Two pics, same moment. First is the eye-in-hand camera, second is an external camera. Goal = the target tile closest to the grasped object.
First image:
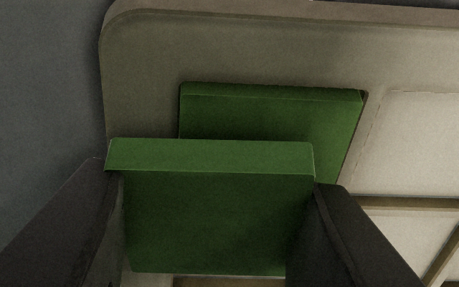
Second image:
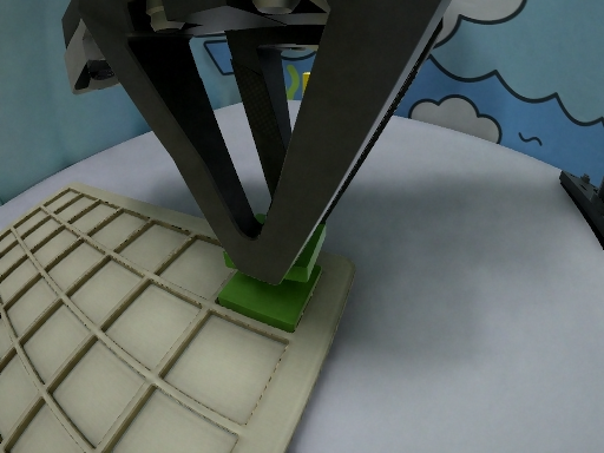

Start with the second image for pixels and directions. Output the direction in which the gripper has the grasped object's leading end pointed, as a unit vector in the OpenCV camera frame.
[0.02, 0.86, 0.50]
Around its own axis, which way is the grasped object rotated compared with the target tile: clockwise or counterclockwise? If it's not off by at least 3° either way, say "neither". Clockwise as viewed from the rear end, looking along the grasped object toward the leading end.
counterclockwise
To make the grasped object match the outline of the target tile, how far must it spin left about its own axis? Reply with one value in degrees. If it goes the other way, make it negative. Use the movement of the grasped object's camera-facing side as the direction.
5.3
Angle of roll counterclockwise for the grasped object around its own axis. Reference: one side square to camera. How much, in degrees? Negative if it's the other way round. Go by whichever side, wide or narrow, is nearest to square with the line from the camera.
-22.5
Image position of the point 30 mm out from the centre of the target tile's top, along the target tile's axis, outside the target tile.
(266, 195)
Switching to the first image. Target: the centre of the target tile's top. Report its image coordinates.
(261, 162)
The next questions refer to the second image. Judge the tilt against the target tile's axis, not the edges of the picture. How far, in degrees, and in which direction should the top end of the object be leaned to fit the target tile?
1.6° to the right
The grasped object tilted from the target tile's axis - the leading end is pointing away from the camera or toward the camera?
toward
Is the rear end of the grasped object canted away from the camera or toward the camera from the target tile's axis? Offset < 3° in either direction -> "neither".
away
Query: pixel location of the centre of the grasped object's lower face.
(278, 250)
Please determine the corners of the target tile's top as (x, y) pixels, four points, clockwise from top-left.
(255, 247), (323, 266), (294, 325), (216, 296)
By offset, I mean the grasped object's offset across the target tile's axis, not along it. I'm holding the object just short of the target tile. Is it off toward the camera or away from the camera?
It's off away from the camera.
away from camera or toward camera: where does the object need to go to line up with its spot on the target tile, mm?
toward camera, 6.8 mm
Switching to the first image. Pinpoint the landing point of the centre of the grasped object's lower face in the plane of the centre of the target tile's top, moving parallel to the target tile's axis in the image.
(212, 164)
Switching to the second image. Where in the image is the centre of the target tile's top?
(271, 281)
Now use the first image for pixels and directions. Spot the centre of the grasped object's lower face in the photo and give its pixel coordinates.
(213, 198)
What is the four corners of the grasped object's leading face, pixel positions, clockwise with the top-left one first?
(110, 136), (312, 140), (293, 247), (136, 242)
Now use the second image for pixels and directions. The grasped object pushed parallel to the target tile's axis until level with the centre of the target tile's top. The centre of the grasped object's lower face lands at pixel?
(279, 265)
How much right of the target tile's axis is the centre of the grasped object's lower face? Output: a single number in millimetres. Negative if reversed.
2.8
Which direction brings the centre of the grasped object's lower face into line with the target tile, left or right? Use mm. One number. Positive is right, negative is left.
-2.8
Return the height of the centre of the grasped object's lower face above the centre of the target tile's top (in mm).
6.7 mm
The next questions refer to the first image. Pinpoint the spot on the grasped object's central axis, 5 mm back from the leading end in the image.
(211, 228)
